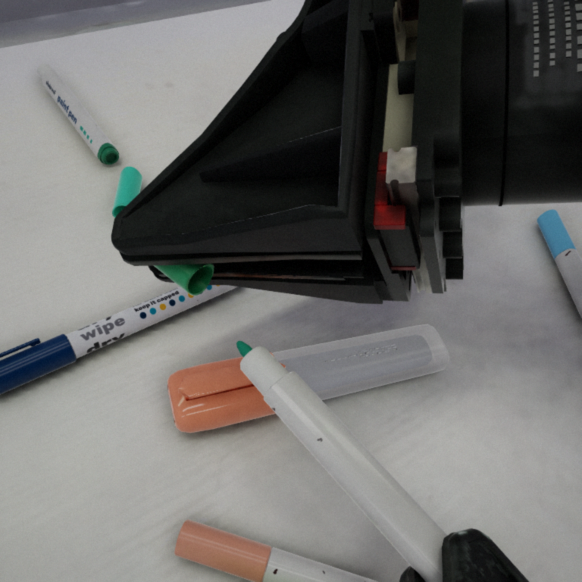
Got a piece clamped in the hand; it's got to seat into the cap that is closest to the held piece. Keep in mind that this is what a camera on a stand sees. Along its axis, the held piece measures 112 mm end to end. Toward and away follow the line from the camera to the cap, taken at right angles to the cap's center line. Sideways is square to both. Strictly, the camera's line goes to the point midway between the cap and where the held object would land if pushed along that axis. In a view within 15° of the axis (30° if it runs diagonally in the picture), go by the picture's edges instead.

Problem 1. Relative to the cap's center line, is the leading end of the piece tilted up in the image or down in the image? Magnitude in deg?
Up, 9°
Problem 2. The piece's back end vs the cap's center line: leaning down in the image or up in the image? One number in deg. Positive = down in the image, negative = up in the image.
9
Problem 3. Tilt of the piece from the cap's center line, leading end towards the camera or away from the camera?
Towards
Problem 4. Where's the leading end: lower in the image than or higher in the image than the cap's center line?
Lower
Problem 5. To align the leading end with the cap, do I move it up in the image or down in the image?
Up
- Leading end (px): (237, 341)
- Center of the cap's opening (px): (200, 280)
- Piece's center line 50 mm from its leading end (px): (357, 474)
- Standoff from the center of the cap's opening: 22.9 mm
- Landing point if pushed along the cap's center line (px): (185, 299)
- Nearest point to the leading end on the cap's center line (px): (253, 320)
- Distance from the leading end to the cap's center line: 7.6 mm
